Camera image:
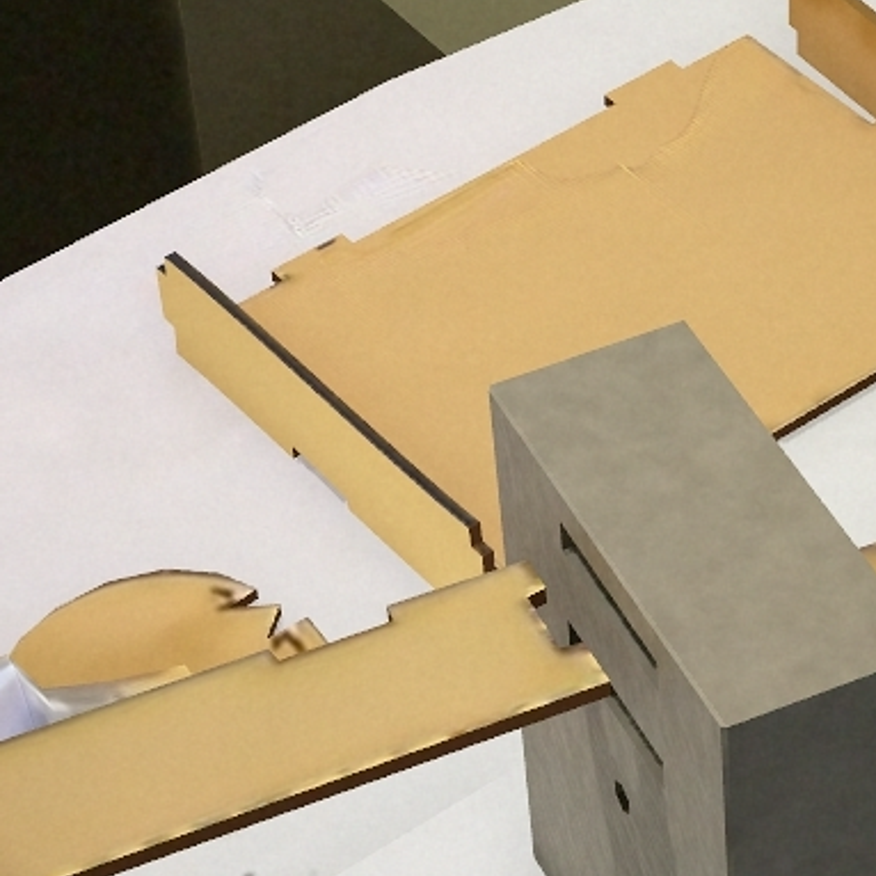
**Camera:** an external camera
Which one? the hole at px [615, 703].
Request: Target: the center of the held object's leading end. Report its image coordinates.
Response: x=570, y=625
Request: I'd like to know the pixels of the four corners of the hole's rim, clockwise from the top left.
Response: x=567, y=619, x=663, y=762, x=664, y=790, x=570, y=647
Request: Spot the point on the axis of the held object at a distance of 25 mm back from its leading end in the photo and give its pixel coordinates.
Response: x=380, y=691
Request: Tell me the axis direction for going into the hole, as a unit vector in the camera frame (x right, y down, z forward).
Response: [0.90, -0.33, 0.29]
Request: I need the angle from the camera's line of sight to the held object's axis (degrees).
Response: 73.8
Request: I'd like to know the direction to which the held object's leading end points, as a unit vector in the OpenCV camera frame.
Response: [0.90, -0.32, 0.31]
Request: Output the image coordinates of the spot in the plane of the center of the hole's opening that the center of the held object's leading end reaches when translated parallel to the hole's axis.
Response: x=597, y=616
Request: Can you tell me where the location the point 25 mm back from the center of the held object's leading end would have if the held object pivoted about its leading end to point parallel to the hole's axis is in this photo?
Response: x=379, y=693
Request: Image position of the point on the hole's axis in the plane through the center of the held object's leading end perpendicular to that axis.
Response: x=588, y=713
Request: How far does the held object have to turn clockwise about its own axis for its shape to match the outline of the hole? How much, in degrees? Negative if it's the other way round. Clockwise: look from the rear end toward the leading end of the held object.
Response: 1.9
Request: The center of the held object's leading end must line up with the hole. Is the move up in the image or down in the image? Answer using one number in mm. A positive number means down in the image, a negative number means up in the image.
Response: 10.8
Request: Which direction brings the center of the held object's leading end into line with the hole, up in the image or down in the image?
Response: Down
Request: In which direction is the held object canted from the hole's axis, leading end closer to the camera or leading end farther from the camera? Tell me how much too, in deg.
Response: 1.2° farther
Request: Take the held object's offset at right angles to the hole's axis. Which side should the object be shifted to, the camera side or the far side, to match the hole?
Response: The far side, 5.9 mm.
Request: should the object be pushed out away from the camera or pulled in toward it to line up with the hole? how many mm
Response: pushed out away from the camera, 5.9 mm
